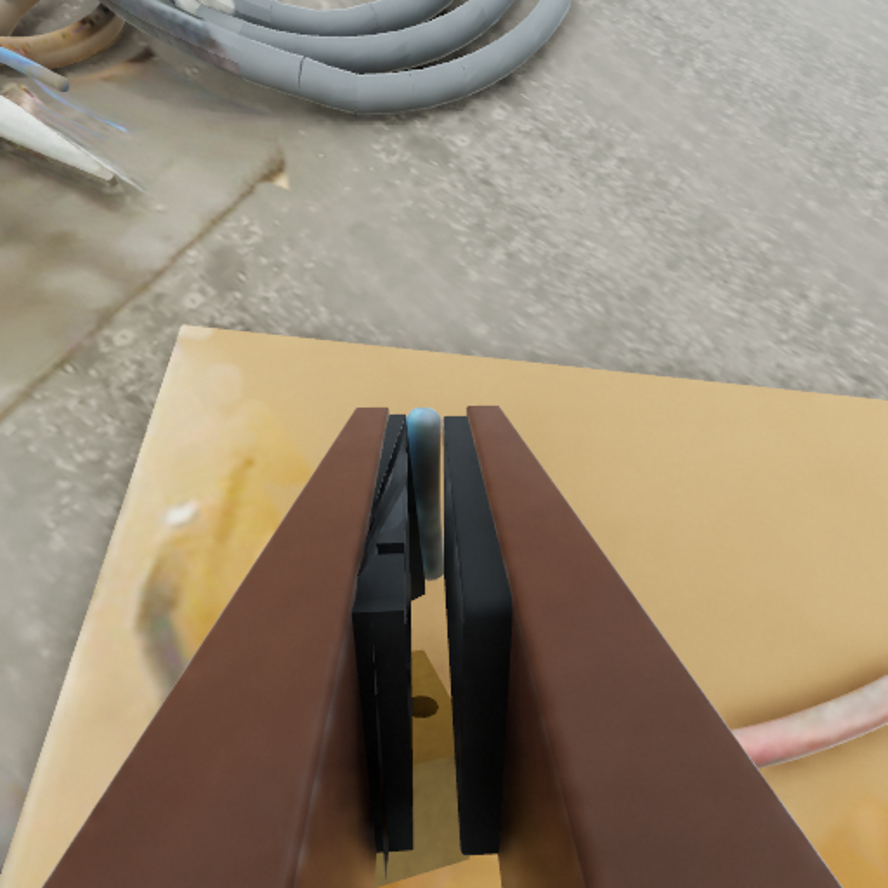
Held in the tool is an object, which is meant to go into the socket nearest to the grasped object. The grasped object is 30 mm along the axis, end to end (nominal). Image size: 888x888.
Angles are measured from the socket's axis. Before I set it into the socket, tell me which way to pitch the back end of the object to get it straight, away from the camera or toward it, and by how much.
Away from the camera by 22°
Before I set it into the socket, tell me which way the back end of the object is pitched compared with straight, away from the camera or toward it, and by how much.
Toward the camera by 22°
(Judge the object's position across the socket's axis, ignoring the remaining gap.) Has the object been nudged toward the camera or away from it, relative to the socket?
Toward it
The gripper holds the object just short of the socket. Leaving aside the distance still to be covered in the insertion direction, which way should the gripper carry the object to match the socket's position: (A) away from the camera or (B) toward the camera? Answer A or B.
A
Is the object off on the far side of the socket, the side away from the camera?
No
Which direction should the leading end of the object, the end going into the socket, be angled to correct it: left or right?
left
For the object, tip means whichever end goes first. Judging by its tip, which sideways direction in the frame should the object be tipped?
Left
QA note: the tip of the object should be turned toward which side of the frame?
Left
